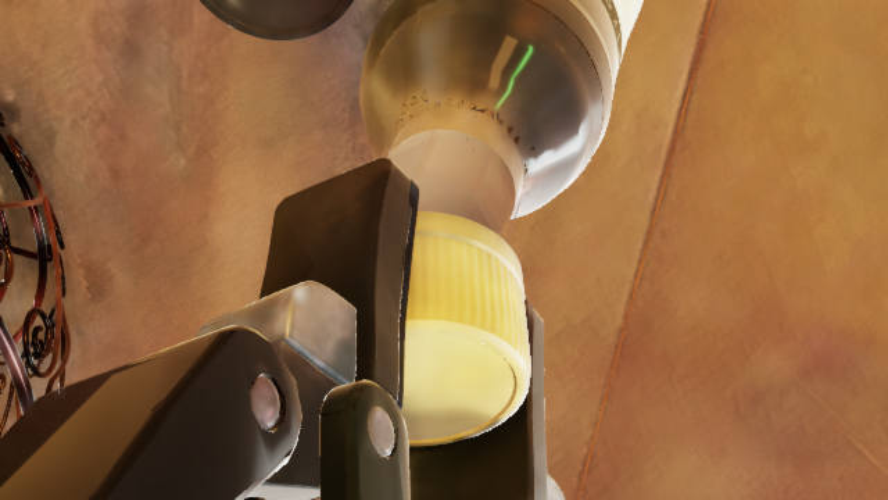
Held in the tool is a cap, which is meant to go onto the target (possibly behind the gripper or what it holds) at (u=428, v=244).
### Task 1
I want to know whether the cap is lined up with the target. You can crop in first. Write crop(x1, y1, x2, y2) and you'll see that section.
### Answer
crop(220, 70, 620, 470)
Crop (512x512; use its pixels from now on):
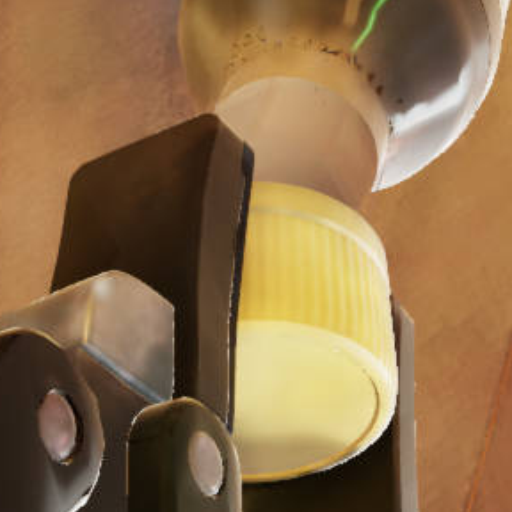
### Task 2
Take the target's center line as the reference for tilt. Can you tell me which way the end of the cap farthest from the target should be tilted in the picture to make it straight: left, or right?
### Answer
Left
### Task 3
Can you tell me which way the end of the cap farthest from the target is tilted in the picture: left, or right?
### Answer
Right
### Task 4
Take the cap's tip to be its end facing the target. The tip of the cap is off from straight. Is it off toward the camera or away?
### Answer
toward
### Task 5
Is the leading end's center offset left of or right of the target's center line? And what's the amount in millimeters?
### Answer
0.3 mm right
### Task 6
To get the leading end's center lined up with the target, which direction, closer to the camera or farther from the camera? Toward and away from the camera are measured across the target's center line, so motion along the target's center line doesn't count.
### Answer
Farther
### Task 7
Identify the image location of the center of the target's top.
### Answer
(266, 223)
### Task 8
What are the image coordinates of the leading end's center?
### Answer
(249, 276)
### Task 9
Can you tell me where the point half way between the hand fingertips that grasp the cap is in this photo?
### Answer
(254, 239)
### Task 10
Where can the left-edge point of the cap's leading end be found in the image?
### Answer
(112, 256)
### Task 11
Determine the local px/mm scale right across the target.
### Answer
7.5
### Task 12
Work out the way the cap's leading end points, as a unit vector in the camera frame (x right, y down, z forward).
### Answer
[-0.03, -0.73, 0.68]
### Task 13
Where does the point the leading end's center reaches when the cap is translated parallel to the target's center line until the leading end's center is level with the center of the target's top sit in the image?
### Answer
(273, 210)
